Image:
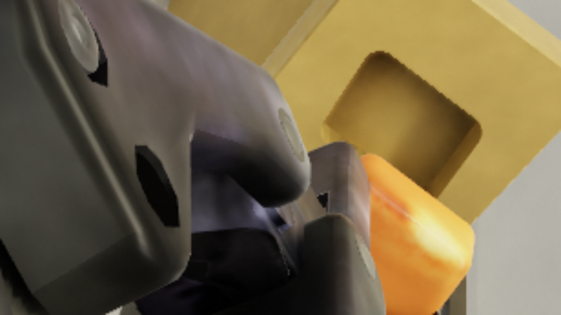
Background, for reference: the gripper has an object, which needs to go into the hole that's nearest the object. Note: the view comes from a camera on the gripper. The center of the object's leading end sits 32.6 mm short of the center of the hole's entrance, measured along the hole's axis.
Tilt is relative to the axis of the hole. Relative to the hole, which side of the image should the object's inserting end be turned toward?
Left
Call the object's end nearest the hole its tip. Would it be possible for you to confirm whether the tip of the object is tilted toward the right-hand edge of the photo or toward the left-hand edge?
It is tilted toward the right-hand edge.
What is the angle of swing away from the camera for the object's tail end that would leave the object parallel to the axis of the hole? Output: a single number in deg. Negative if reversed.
2
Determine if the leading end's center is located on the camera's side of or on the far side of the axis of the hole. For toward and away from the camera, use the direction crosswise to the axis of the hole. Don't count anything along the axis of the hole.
Camera's side
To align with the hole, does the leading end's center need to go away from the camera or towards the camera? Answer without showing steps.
Away
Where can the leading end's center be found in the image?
(395, 223)
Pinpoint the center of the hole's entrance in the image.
(401, 131)
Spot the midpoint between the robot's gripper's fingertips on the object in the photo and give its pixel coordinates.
(333, 274)
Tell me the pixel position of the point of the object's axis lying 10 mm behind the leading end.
(392, 257)
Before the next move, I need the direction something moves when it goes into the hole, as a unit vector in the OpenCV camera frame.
[0.03, -0.45, 0.89]
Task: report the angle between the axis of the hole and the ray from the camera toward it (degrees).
26
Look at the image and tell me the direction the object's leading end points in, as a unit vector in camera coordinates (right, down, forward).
[0.11, -0.43, 0.90]
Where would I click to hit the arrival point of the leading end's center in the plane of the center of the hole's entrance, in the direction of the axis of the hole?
(389, 126)
